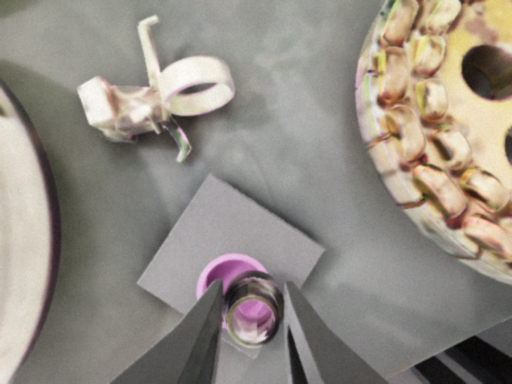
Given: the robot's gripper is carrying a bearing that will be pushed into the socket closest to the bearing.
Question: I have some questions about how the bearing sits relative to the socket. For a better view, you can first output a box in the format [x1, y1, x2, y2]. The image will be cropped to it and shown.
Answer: [170, 190, 340, 360]
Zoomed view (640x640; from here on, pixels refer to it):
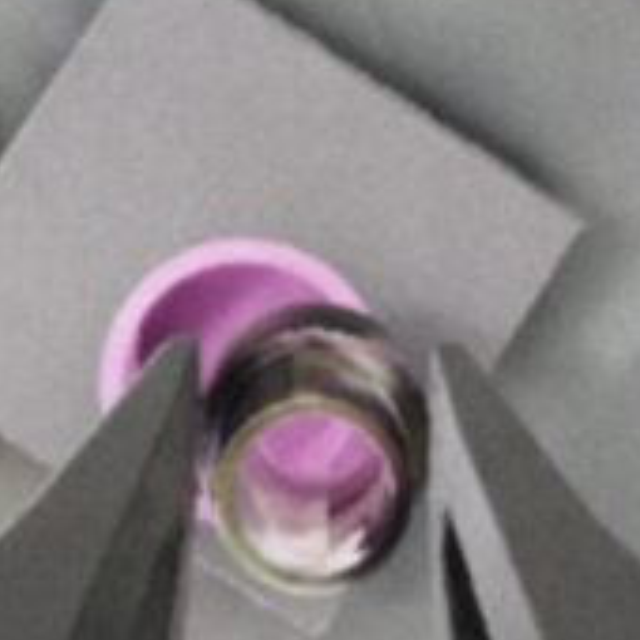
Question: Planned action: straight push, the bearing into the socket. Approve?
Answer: No. Move the bearing 8.5 mm left and 2.2 mm farther from the camera. Then push it straight in.
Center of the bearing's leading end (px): (314,412)
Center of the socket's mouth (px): (242,381)
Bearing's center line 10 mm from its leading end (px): (313,452)
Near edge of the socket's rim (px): (249,261)
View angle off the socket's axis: 19°
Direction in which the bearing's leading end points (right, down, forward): [0.00, -0.01, 1.00]
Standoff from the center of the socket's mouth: 14.8 mm
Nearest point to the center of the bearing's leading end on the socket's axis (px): (235,428)
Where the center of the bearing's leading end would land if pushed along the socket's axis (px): (312,367)
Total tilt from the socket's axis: 2°
